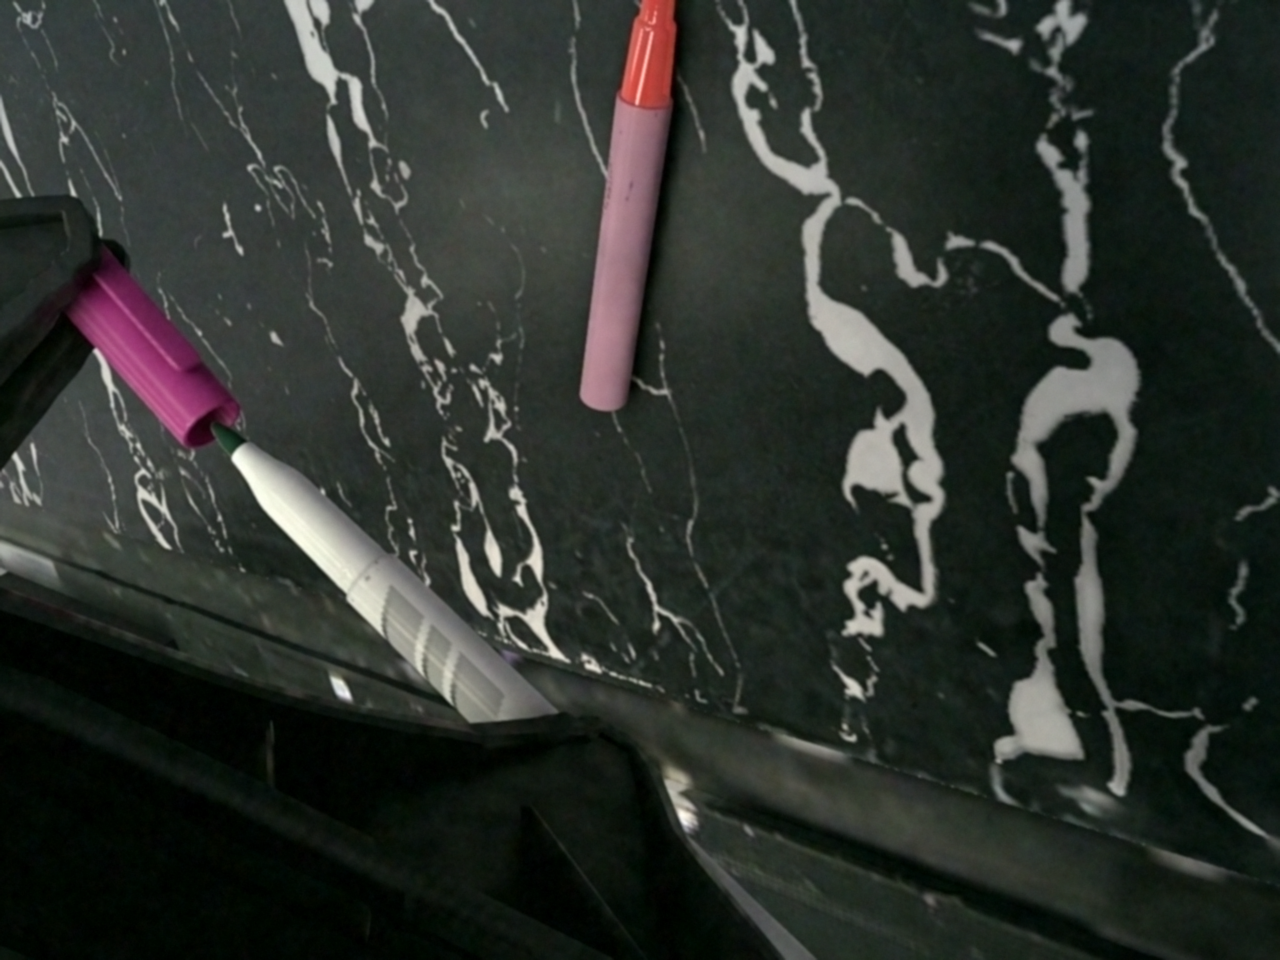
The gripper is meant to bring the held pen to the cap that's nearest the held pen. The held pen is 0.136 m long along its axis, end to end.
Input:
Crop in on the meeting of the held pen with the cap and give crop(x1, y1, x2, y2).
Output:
crop(140, 360, 360, 580)
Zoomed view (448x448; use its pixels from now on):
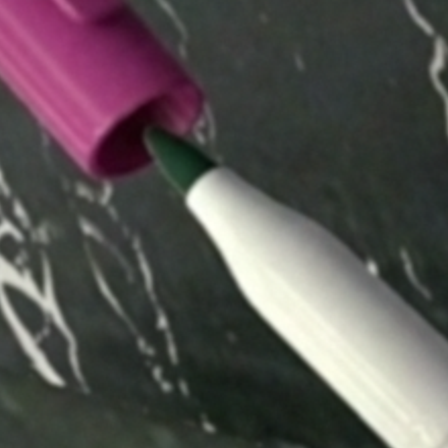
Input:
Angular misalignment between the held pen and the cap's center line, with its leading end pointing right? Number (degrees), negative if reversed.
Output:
-4
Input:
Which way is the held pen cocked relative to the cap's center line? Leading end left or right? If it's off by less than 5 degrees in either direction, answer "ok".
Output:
ok
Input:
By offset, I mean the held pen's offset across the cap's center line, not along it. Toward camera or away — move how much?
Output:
1.0 mm away from the camera.
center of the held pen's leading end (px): (148,128)
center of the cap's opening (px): (147,133)
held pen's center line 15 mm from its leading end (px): (279,256)
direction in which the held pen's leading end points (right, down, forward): [-0.73, -0.66, 0.17]
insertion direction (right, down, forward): [-0.68, -0.71, 0.19]
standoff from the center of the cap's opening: 0.2 mm
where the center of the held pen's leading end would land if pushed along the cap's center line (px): (146,126)
